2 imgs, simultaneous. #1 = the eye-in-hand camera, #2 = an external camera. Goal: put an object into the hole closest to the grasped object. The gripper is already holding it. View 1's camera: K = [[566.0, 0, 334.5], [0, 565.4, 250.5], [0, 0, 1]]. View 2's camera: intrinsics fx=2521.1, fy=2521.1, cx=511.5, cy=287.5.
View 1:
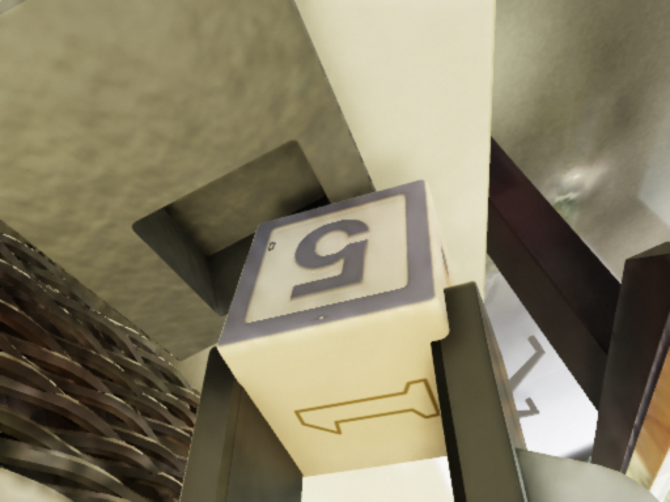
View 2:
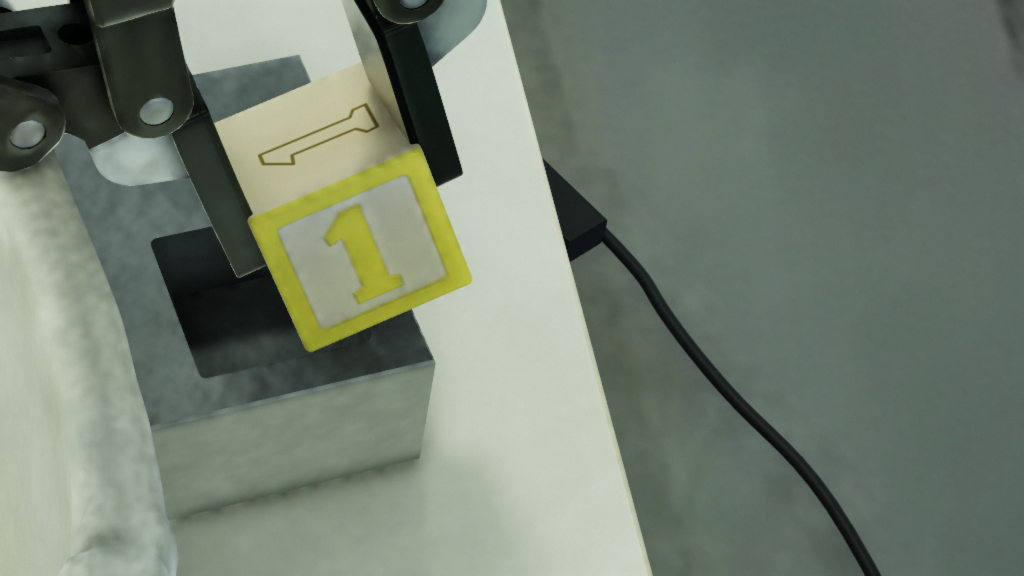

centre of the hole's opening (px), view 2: (260, 289)
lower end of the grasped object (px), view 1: (365, 269)

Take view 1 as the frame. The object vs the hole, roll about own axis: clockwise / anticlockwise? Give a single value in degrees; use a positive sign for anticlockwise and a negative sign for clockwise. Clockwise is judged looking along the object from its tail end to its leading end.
-2

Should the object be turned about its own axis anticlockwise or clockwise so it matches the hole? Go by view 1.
anticlockwise
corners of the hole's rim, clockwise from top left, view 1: (128, 225), (295, 137), (355, 249), (221, 317)
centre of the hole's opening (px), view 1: (253, 238)

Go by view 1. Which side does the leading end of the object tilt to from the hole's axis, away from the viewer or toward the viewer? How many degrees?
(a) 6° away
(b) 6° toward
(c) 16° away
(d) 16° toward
c

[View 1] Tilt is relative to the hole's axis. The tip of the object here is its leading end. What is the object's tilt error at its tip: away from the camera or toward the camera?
The tip is off by 16° away from the camera.
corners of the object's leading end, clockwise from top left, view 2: (266, 255), (425, 187), (476, 284), (308, 356)
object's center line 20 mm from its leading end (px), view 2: (332, 180)
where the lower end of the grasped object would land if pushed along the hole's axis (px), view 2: (363, 309)
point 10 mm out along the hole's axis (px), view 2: (263, 252)
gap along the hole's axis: 11.1 mm

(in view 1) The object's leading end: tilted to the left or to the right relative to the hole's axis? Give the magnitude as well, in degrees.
right, 19°

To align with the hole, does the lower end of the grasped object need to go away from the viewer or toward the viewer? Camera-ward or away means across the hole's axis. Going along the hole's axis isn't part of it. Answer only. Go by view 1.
toward

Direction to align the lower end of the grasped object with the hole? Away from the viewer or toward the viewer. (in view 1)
toward
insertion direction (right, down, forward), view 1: [-0.31, -0.68, 0.66]
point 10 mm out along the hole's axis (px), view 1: (266, 277)

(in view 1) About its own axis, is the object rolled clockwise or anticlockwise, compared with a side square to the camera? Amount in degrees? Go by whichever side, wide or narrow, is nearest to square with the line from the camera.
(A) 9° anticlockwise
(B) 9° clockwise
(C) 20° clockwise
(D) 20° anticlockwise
D
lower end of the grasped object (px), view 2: (368, 269)
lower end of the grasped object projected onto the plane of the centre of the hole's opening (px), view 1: (346, 229)

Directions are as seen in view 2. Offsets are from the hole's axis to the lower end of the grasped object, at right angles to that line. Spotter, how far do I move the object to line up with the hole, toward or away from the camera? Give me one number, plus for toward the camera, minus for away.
-2.2 mm

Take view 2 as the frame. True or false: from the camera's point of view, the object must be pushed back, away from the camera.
True
